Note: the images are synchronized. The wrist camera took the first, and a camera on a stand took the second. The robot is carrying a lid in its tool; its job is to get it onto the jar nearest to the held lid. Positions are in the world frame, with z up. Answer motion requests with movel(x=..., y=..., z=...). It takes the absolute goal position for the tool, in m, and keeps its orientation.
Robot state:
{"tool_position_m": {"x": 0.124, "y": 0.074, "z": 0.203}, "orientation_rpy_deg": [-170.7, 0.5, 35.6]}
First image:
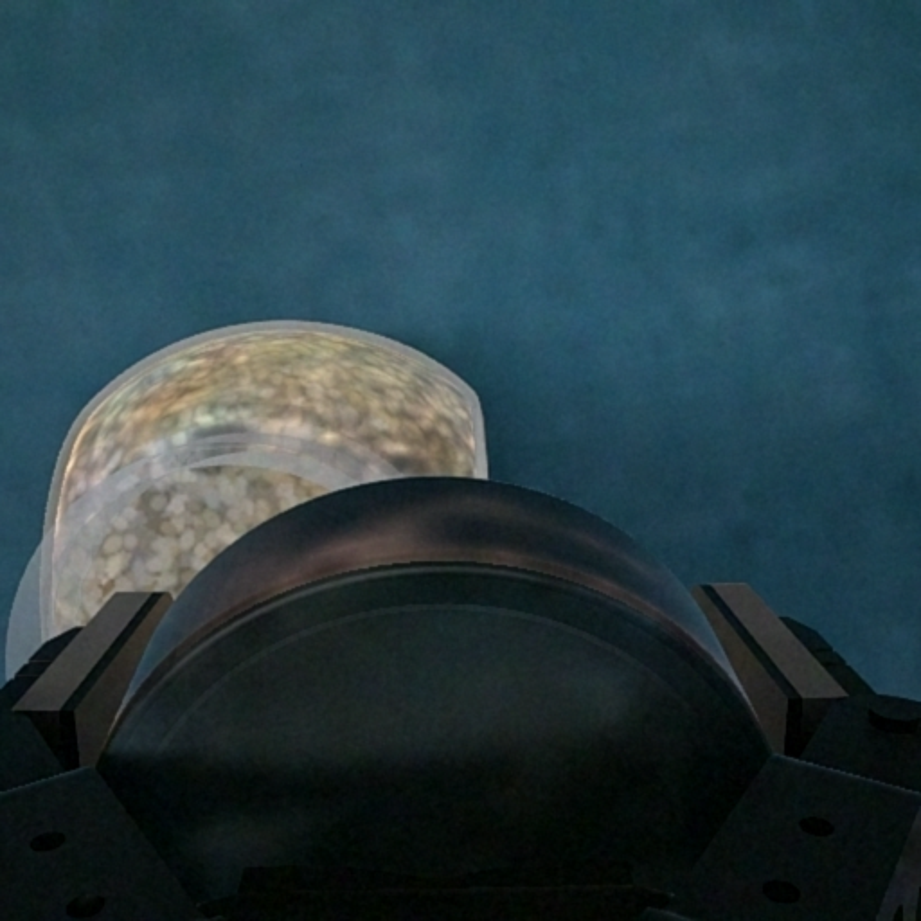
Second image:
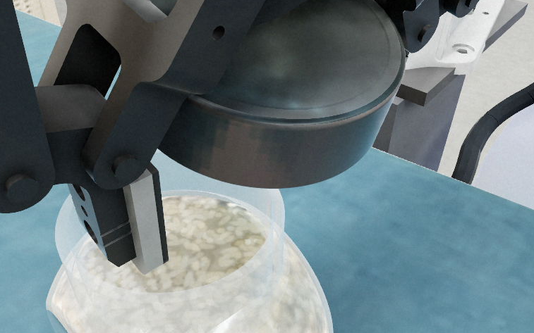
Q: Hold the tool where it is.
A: movel(x=0.124, y=0.074, z=0.203)
